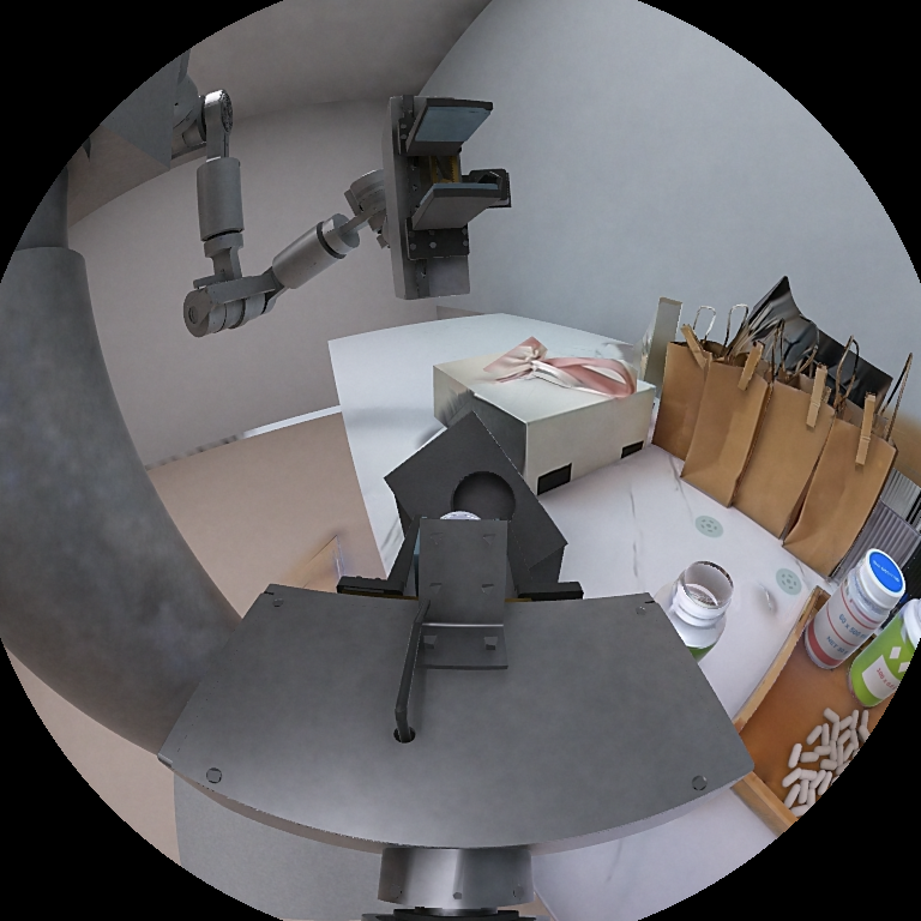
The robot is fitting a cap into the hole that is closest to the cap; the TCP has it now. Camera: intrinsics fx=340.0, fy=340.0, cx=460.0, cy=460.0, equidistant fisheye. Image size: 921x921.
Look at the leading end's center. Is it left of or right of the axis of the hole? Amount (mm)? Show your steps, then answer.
Leading end at (459, 542), hole at (482, 503)
Gap along the axis ≈ 7.3 mm
Pushed straight in, it lands at (462, 539)
Its miss has a component of 20.3 px left
Scale that way ≈ 1.6 px/mm
Offset = 20.3 / 1.6 = 12.7 mm
Answer: 12.7 mm left
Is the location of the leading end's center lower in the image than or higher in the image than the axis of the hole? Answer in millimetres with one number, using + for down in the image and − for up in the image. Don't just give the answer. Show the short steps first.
Leading end at (459, 542), hole at (482, 503)
Gap along the axis ≈ 7.3 mm
Pushed straight in, it lands at (462, 539)
Its miss has a component of 36.3 px down in the image
Scale that way ≈ 1.59 px/mm
Offset = 36.3 / 1.59 = 22.8 mm
Answer: 22.8
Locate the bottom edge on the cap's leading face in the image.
(459, 571)
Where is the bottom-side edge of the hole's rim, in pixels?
(482, 536)
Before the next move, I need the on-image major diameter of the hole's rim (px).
66
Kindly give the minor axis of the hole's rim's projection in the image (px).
64
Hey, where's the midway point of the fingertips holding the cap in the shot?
(460, 539)
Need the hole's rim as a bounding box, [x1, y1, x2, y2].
[450, 471, 515, 536]
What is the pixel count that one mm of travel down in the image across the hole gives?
1.6
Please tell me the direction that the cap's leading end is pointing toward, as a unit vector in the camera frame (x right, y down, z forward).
[-0.01, 0.00, 1.00]
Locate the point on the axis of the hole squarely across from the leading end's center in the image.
(481, 505)
